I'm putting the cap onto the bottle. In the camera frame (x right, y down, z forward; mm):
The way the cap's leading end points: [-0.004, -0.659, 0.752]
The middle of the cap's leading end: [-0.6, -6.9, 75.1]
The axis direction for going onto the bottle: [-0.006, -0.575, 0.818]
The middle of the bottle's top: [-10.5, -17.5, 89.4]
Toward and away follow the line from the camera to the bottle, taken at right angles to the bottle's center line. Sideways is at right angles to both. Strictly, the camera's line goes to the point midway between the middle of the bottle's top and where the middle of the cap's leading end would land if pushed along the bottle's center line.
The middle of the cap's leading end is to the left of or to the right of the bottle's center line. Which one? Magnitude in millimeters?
Right, 9.8 mm

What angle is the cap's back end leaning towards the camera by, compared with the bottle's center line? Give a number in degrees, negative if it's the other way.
-6.1

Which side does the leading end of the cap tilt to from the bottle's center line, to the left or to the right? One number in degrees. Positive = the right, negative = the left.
-0.7
